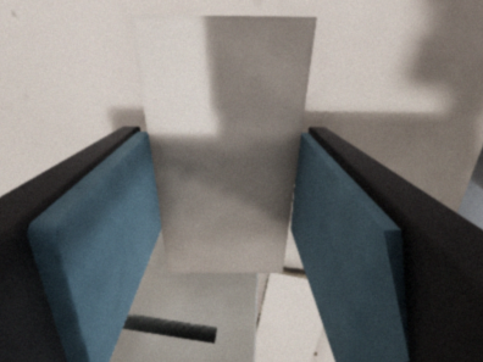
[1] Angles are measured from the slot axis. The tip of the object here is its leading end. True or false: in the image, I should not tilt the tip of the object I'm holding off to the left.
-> False
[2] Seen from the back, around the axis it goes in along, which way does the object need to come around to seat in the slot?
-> Clockwise
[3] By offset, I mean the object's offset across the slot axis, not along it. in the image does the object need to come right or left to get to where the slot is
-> left
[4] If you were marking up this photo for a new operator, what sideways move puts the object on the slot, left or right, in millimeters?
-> Left, 21 mm
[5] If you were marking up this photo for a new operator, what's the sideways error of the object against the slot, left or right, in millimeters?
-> Right, 21 mm
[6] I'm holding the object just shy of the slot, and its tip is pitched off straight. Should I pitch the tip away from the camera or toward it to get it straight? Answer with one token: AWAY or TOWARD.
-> TOWARD
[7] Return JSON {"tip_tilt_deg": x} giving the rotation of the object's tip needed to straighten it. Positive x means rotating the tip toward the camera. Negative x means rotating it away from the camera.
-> {"tip_tilt_deg": 2}
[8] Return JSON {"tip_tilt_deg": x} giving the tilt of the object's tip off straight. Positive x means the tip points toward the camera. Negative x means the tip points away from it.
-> {"tip_tilt_deg": -2}
